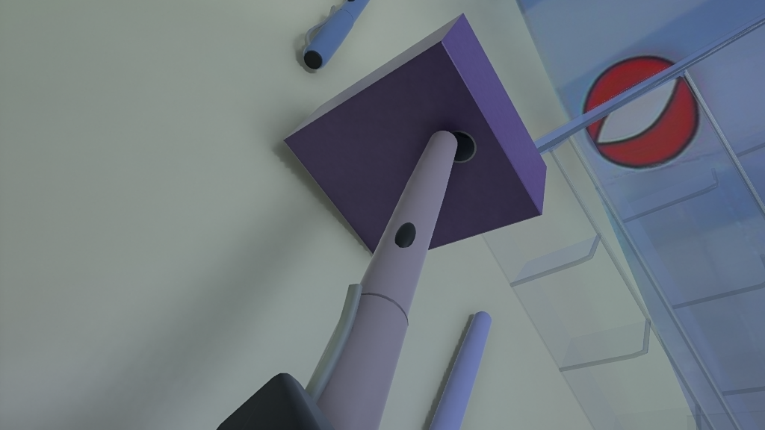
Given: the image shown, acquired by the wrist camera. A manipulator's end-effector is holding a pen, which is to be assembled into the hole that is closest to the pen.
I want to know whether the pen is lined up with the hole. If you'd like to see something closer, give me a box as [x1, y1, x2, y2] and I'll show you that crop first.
[370, 70, 490, 190]
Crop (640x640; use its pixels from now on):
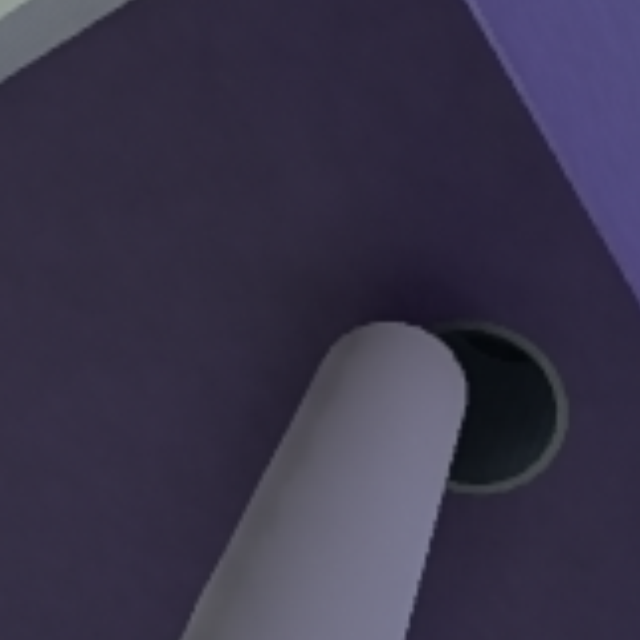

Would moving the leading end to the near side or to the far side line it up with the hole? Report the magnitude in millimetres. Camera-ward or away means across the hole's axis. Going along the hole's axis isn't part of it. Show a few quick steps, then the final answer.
Leading end at (396, 379), hole at (470, 408)
Gap along the axis ≈ 2.9 mm
Pushed straight in, it lands at (405, 359)
Its miss has a component of 20.1 px to the near side
Scale that way ≈ 13.03 px/mm
Offset = 20.1 / 13.03 = 1.5 mm
So: 1.5 mm to the far side

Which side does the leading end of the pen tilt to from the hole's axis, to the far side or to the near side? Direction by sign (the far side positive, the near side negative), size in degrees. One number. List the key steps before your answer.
Leading end at (396, 379)
20 mm back along its center line: (342, 519)
If it were straight, that would be at (323, 530)
The difference has a component of 17.4 px to the near side
At about 13.86 px/mm, that's 17.4 / 13.86 = 1.3 mm
Its rear end leans asin(1.3 / 20) = 4° that way, so its leading end points to the far side
So: 4

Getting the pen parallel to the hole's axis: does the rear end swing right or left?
Left
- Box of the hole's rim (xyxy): [384, 329, 557, 485]
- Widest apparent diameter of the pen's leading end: 140 px
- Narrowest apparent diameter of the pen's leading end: 127 px
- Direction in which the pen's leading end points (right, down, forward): [0.27, -0.56, 0.79]
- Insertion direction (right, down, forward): [0.33, -0.58, 0.74]
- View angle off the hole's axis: 30°
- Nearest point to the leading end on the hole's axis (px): (461, 429)
